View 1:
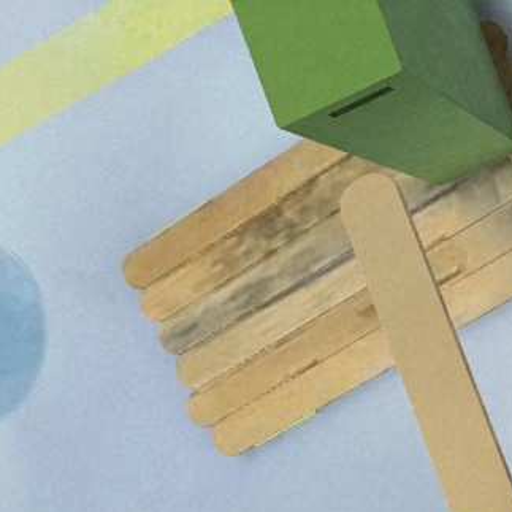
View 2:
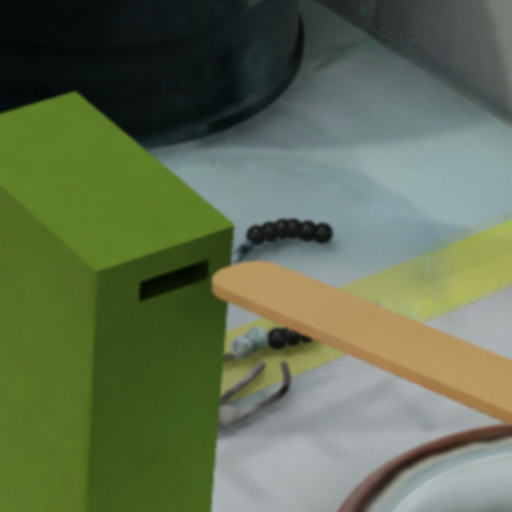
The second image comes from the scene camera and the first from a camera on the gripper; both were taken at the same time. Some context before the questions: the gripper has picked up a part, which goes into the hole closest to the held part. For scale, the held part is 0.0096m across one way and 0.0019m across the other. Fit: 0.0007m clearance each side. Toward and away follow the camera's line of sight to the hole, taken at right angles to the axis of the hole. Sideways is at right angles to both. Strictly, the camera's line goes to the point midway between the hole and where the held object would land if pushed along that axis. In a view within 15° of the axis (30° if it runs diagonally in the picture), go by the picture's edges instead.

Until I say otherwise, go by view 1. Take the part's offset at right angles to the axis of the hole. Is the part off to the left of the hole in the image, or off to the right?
It's off to the left.
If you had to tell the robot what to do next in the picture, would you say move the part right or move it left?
I'd say move it right.
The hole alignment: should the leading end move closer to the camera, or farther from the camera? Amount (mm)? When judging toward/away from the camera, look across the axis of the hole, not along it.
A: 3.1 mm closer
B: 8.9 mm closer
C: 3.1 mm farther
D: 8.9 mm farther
D
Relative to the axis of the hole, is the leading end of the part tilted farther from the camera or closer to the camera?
farther
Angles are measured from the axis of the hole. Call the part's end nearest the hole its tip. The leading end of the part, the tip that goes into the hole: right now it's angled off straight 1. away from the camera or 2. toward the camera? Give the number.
1
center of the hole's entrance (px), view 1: (361, 102)
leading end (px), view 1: (362, 178)
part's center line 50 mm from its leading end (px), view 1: (478, 488)
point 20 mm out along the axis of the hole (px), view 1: (405, 220)
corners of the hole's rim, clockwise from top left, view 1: (327, 114), (388, 85), (395, 89), (334, 118)
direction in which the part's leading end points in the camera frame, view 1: [-0.34, -0.90, 0.28]
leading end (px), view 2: (228, 272)
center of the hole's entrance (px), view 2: (174, 280)
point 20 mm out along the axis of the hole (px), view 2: (260, 356)
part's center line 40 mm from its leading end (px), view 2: (443, 363)
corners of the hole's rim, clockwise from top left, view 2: (140, 281), (209, 258), (207, 278), (139, 302)
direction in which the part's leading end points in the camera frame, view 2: [-0.54, -0.33, 0.78]
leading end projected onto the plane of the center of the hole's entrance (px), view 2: (169, 222)
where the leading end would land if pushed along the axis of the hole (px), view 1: (331, 94)
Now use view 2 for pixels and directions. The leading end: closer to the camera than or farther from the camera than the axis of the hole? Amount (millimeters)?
closer, 8.1 mm
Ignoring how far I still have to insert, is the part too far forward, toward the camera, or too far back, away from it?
It's too far forward.
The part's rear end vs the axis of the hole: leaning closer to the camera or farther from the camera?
closer
